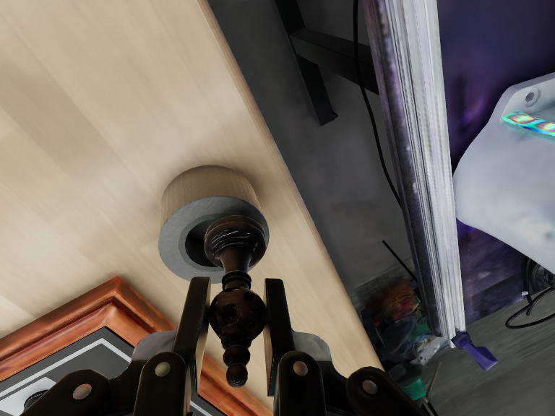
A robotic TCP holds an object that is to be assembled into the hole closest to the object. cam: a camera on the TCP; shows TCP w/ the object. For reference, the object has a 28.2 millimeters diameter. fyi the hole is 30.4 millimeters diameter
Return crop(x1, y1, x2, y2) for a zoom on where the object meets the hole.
crop(90, 126, 380, 416)
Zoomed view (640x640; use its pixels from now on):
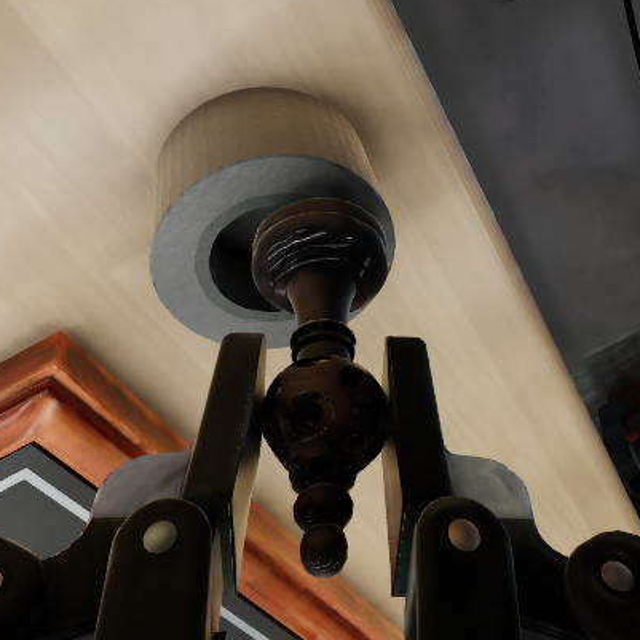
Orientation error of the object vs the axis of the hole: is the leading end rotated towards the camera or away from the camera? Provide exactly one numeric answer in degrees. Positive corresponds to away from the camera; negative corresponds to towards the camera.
-6
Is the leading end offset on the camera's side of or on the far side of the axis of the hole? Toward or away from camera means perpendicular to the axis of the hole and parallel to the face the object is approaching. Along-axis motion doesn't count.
Camera's side
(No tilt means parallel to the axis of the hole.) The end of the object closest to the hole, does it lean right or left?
It leans right.
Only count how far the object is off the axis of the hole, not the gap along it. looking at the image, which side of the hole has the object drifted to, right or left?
right
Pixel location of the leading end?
(320, 244)
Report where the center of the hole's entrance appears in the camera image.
(277, 260)
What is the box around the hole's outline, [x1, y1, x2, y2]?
[208, 205, 344, 311]
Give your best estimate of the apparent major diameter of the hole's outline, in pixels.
136 px
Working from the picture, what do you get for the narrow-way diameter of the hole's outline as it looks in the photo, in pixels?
105 px
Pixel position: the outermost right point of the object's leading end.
(385, 236)
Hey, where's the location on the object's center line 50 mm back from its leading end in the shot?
(322, 454)
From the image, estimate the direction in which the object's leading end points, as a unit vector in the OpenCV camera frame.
[-0.10, -0.62, 0.78]
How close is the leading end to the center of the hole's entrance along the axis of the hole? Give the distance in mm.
9 mm
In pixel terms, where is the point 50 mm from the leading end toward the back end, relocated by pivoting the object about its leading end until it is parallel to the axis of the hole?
(367, 427)
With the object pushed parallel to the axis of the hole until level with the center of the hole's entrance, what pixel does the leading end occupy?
(314, 221)
